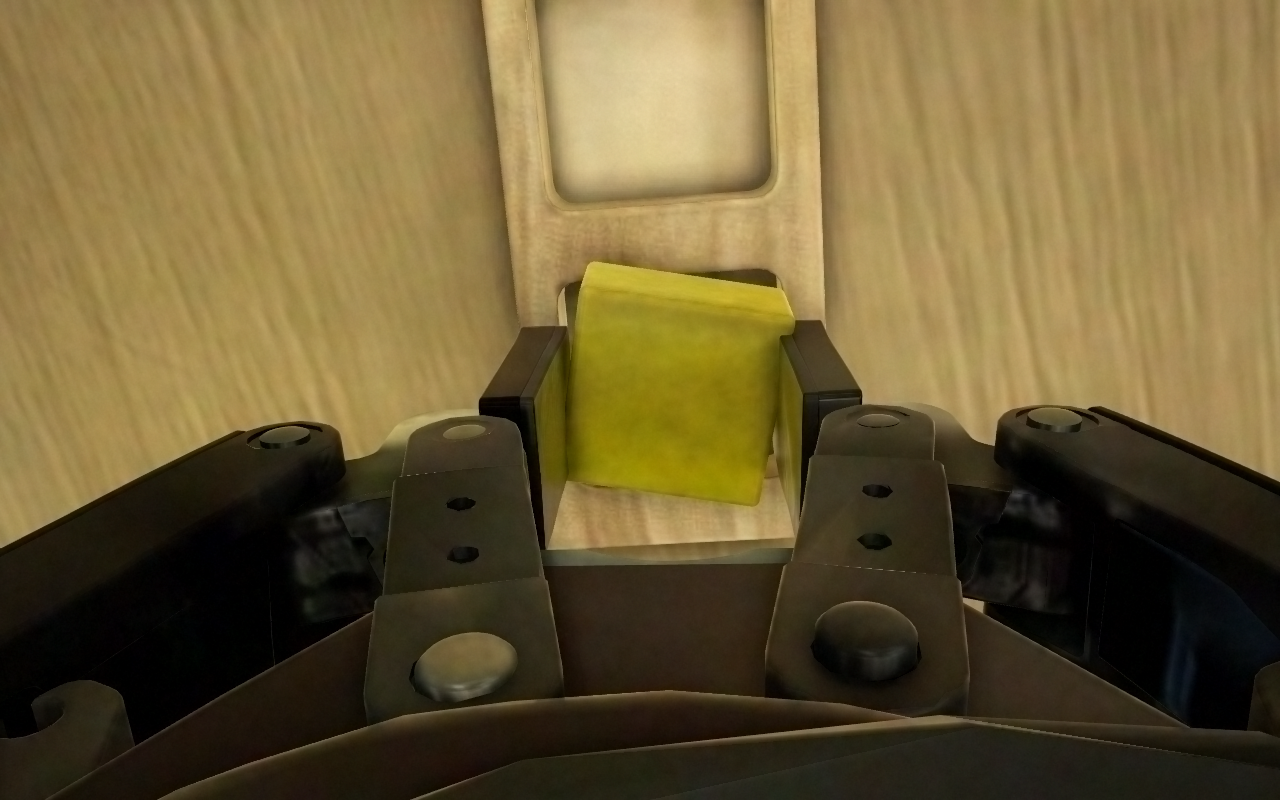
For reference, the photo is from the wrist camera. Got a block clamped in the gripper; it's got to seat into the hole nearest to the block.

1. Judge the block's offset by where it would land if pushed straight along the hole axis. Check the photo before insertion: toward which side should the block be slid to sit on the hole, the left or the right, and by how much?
The right, 1 mm
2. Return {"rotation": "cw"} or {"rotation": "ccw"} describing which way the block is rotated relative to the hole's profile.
{"rotation": "cw"}
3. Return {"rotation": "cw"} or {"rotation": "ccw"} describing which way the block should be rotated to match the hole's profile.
{"rotation": "ccw"}
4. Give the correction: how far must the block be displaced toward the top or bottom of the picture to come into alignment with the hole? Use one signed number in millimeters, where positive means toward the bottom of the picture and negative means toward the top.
+7 mm
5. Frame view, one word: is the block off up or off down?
up
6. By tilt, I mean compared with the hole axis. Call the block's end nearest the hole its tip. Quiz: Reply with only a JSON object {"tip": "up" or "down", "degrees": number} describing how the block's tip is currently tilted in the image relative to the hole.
{"tip": "up", "degrees": 4}
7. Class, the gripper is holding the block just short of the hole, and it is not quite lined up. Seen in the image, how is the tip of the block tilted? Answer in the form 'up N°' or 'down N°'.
up 4°
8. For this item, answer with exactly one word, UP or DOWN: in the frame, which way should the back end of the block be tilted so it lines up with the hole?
UP
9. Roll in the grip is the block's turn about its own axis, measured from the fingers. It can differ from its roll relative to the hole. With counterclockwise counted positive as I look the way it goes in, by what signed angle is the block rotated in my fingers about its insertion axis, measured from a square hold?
-10°
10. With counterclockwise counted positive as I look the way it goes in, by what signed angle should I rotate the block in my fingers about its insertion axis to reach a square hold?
10°
